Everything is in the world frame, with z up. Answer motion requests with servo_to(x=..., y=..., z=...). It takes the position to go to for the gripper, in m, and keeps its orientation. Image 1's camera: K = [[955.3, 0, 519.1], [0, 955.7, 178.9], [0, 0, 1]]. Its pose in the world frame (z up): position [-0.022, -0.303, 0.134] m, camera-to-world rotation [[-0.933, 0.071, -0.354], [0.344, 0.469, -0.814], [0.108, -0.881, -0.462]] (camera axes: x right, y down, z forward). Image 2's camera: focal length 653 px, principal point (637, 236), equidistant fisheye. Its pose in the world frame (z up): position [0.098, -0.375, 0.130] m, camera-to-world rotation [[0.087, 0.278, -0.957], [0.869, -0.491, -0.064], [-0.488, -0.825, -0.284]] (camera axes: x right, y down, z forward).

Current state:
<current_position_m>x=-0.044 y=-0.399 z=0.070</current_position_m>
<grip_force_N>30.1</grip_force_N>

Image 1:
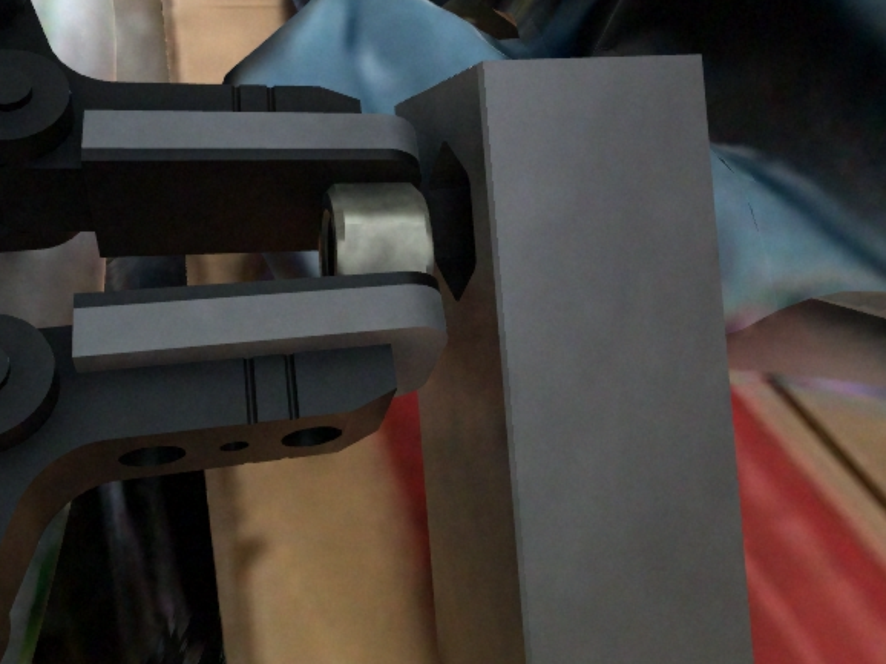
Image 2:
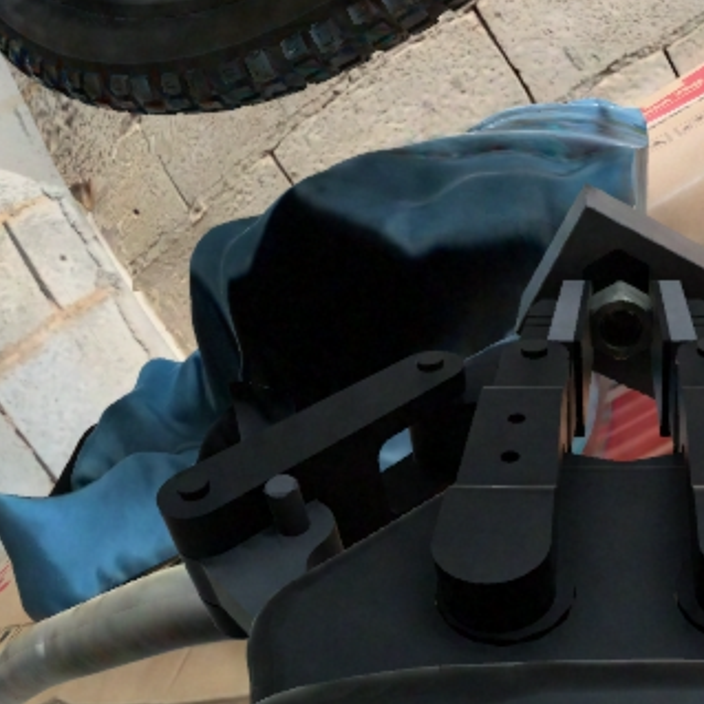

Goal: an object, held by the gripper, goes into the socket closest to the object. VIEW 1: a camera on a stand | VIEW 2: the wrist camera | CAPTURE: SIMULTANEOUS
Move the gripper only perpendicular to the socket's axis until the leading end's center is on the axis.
servo_to(x=-0.044, y=-0.397, z=0.075)
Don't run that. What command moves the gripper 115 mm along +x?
servo_to(x=0.071, y=-0.399, z=0.070)
